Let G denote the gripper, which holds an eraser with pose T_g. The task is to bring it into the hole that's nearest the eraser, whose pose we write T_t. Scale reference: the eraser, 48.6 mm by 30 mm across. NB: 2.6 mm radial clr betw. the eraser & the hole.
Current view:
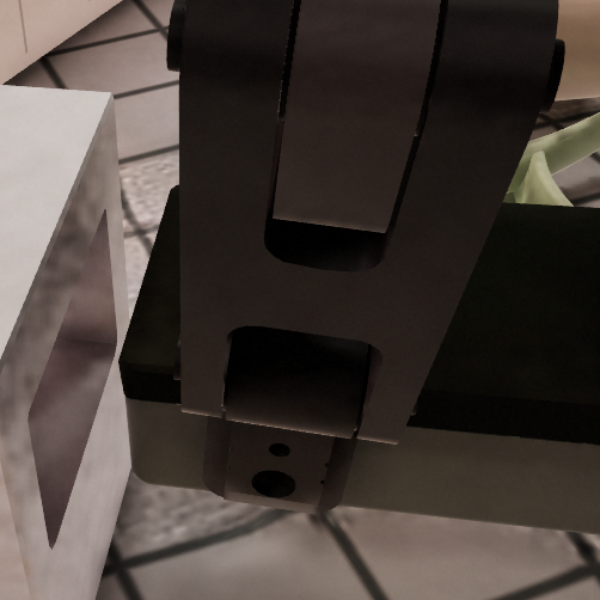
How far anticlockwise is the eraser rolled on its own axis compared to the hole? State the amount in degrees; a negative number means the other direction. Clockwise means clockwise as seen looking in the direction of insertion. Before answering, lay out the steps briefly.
Across its leading end, its midline runs from (142, 264) to (154, 385)
Matched to the hole, that would run from (142, 264) to (154, 386)
So it's rolled about 1° anticlockwise
Answer: 1

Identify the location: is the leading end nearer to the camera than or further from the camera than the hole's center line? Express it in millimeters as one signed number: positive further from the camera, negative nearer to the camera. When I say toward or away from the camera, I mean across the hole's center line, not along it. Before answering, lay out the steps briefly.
Leading end at (149, 328), hole at (79, 376)
Gap along the axis ≈ 10.8 mm
Pushed straight in, it lands at (90, 322)
Its miss has a component of 4.7 px further from the camera
Scale that way ≈ 1.27 px/mm
Offset = 4.7 / 1.27 = 3.7 mm
Answer: 3.7

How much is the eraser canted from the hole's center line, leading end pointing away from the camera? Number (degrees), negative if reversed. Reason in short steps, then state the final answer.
If it were straight, the eraser would be seen about 80° from end-on
It's seen about 79° from end-on
Its rear end leans 80 - 79 = 1° nearer to the camera, so its leading end points further from the camera
Answer: 1

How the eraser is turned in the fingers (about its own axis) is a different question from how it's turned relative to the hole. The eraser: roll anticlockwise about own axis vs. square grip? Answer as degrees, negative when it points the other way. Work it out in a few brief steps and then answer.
Across its leading end, its midline runs from (142, 264) to (154, 385)
Square in the fingers, that would run from (142, 265) to (154, 385)
So it's rolled about 0°
Answer: 0

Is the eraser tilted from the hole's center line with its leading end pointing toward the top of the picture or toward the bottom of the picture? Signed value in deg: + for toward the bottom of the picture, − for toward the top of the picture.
1

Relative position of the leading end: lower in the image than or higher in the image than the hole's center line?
higher

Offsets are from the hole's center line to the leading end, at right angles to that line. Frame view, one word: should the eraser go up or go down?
down
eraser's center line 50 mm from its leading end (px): (438, 353)
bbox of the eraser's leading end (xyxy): [112, 181, 177, 482]
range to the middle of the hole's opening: 18.6 cm
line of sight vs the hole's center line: 77°
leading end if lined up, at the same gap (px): (139, 383)
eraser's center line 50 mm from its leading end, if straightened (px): (436, 359)
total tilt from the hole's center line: 2°
